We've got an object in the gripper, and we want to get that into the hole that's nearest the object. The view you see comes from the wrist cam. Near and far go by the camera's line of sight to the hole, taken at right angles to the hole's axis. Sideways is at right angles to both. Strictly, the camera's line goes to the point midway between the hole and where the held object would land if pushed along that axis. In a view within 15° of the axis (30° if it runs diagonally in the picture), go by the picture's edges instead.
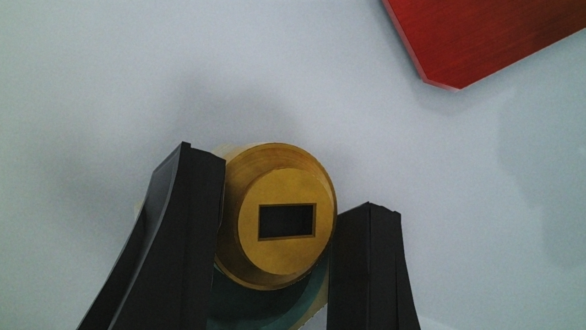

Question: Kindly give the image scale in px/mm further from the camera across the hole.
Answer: 2.9
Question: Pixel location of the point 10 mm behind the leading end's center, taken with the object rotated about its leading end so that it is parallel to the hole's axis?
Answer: (276, 218)
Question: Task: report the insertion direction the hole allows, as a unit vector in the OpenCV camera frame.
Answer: [-0.45, -0.10, 0.89]
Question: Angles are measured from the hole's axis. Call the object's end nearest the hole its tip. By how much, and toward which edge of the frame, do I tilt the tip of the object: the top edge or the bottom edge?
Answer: 2° toward the top edge
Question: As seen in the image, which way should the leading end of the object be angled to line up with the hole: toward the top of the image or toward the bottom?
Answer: top
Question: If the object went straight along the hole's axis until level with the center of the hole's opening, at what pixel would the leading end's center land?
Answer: (260, 211)
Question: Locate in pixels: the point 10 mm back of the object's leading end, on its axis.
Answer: (276, 217)
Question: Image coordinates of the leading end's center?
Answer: (262, 212)
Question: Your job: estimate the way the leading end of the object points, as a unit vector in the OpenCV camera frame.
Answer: [-0.47, -0.06, 0.88]
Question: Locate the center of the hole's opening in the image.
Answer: (252, 261)
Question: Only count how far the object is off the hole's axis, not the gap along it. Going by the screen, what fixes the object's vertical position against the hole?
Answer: Bring it lower
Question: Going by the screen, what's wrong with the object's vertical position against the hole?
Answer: It's high
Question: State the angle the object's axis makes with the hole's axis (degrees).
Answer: 2
